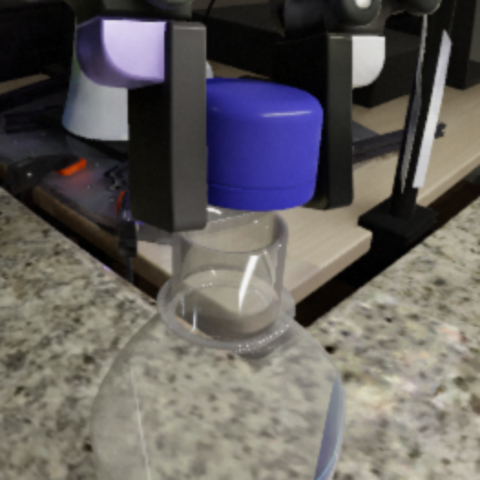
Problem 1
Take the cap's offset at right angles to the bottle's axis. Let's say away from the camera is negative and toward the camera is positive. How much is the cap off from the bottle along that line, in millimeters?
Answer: +1.6 mm
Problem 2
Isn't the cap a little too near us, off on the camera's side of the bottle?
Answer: Yes
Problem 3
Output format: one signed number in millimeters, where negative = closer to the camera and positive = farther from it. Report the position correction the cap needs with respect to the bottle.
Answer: 1.6
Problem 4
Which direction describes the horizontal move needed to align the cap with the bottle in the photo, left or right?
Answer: Left
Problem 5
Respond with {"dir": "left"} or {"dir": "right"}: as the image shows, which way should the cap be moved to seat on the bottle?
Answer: {"dir": "left"}
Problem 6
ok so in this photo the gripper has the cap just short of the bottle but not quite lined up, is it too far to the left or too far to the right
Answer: too far to the right
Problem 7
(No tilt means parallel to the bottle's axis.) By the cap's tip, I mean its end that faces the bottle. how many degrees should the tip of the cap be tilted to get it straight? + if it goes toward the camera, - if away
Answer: -7°
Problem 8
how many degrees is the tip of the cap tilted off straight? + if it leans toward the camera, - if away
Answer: +7°
